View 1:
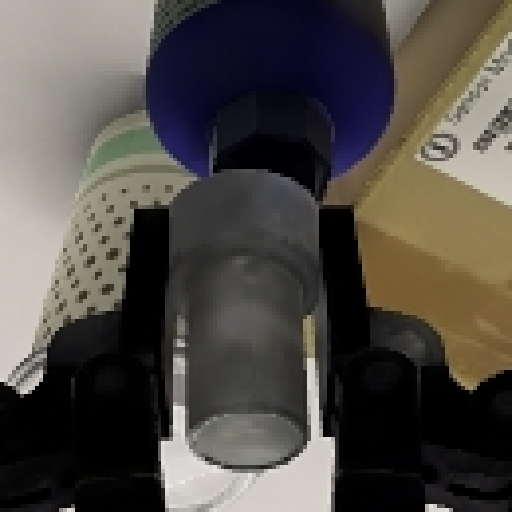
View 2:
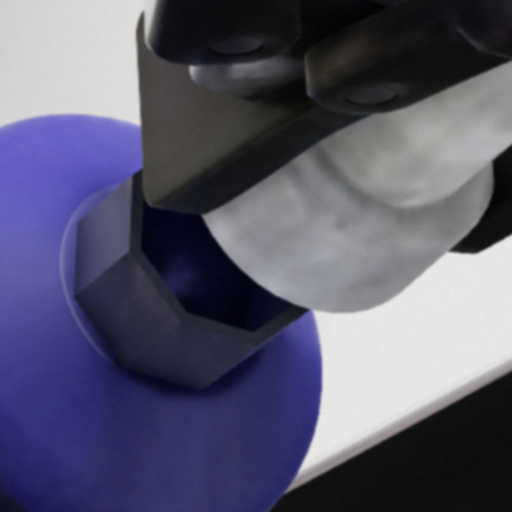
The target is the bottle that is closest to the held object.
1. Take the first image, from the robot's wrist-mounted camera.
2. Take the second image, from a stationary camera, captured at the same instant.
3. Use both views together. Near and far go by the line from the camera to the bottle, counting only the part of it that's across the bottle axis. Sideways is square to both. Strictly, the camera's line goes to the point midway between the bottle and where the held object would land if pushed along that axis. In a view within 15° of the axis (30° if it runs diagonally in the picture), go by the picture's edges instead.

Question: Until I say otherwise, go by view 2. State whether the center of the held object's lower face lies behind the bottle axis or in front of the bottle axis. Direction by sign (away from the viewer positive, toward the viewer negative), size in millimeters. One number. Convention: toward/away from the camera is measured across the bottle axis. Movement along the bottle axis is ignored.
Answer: 5
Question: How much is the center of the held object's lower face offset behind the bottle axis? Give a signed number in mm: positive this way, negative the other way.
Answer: 5
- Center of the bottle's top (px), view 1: [270, 178]
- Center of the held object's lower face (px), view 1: [243, 225]
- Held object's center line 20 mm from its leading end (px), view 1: [245, 312]
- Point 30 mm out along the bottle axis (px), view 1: [273, 305]
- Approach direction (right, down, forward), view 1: [-0.09, -0.76, 0.64]
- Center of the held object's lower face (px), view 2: [307, 186]
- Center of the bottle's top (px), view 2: [222, 241]
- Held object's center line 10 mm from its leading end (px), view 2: [357, 145]
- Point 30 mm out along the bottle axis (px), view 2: [374, 116]
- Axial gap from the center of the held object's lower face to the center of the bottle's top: 9 mm
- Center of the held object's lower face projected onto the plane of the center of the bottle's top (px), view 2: [260, 224]
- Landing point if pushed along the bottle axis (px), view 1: [244, 188]
